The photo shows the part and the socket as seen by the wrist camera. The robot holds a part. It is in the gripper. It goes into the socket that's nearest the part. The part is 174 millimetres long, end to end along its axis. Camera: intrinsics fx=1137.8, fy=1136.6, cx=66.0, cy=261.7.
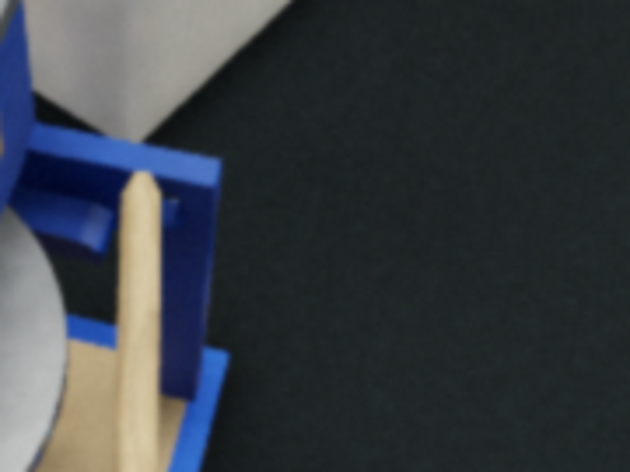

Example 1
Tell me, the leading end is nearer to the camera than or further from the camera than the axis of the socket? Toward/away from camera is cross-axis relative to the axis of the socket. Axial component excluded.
nearer
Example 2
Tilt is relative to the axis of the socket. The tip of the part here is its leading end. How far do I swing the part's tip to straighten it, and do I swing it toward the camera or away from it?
5°, away from the camera
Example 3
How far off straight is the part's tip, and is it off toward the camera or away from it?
5°, toward the camera
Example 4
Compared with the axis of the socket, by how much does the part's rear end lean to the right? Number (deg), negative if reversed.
15
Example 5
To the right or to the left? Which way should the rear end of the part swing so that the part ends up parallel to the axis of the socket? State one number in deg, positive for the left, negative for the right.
15
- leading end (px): (142, 174)
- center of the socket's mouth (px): (163, 209)
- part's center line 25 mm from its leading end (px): (139, 283)
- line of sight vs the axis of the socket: 54 deg
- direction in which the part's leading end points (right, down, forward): [0.05, -0.89, 0.45]
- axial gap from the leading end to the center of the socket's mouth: 5.2 mm
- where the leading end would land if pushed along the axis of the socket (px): (148, 155)
